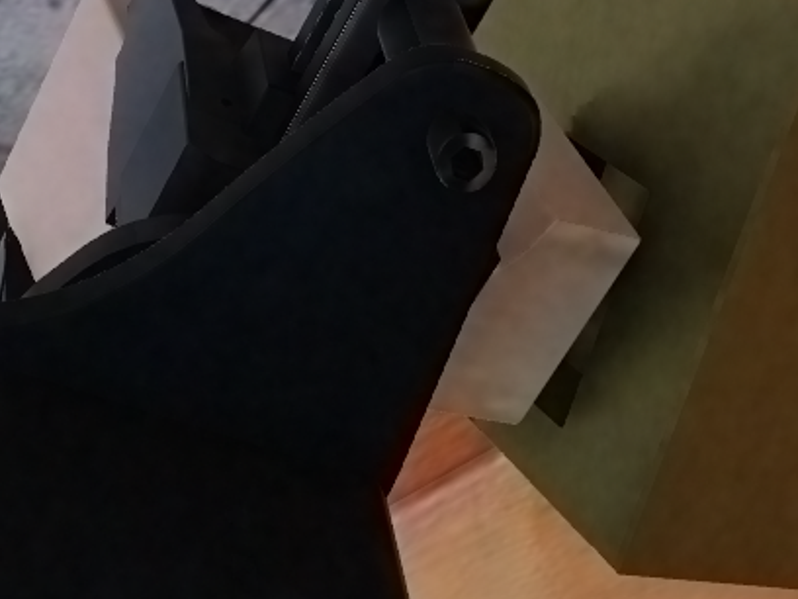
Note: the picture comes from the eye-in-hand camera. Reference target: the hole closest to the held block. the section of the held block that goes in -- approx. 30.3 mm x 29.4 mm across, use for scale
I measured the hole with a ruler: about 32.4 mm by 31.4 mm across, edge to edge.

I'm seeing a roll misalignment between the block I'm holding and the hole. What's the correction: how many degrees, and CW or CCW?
16° CCW
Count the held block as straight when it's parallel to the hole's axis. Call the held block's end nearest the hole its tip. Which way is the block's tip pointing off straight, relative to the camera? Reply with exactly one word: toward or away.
away
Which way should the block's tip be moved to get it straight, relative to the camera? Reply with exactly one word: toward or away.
toward
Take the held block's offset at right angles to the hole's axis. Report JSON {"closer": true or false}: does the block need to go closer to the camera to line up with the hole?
{"closer": false}
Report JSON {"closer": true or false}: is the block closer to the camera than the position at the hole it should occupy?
{"closer": true}
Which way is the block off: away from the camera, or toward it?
toward
